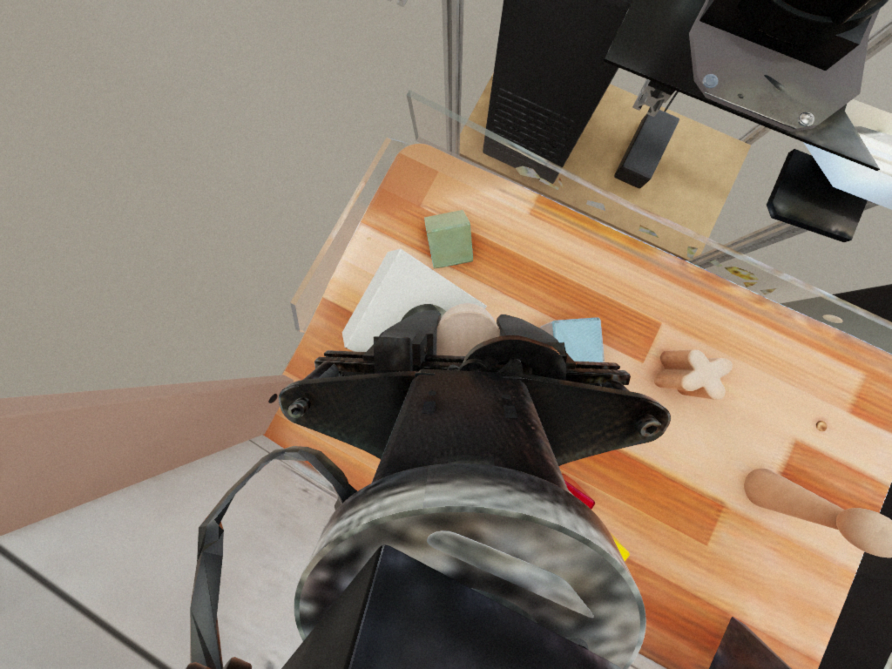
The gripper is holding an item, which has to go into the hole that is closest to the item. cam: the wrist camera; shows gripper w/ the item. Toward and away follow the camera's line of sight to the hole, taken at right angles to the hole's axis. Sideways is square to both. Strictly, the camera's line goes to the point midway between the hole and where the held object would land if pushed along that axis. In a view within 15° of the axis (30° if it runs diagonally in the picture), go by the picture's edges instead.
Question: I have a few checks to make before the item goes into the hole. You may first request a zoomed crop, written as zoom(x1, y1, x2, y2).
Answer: zoom(360, 230, 550, 420)
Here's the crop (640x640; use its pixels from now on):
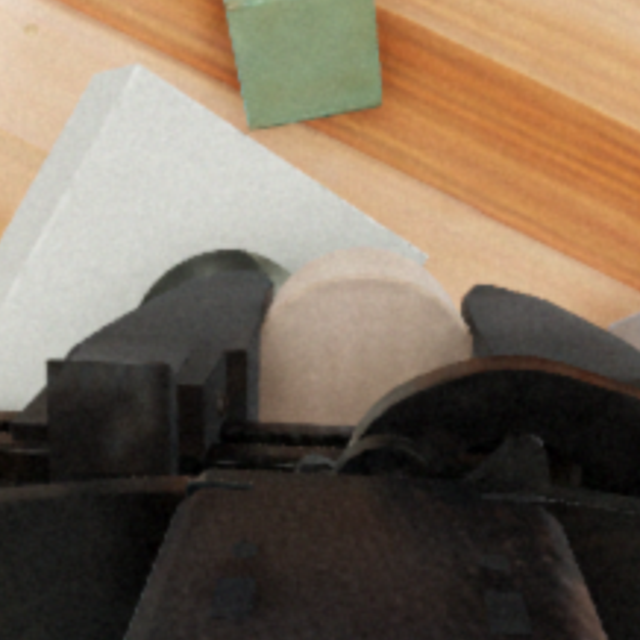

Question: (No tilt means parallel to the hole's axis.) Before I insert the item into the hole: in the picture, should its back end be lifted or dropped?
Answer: Lifted

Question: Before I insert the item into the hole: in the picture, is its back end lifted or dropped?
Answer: Dropped

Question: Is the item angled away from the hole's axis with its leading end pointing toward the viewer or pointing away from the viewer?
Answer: Away

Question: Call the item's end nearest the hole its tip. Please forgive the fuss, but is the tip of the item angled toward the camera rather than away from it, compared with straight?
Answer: No

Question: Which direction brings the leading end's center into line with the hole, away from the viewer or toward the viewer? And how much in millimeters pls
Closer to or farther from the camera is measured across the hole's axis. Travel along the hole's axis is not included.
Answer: Toward, 14.6 mm

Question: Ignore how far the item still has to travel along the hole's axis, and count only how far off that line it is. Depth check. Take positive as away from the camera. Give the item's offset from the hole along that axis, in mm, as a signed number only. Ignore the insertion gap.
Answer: +14.6
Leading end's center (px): [361, 345]
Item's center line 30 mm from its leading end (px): [362, 397]
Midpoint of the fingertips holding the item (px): [361, 355]
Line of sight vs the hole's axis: 21°
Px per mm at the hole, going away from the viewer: 6.3
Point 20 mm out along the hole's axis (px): [271, 381]
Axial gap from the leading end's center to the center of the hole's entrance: 9.1 mm
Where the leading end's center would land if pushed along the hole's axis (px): [336, 333]
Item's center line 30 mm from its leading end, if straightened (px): [467, 397]
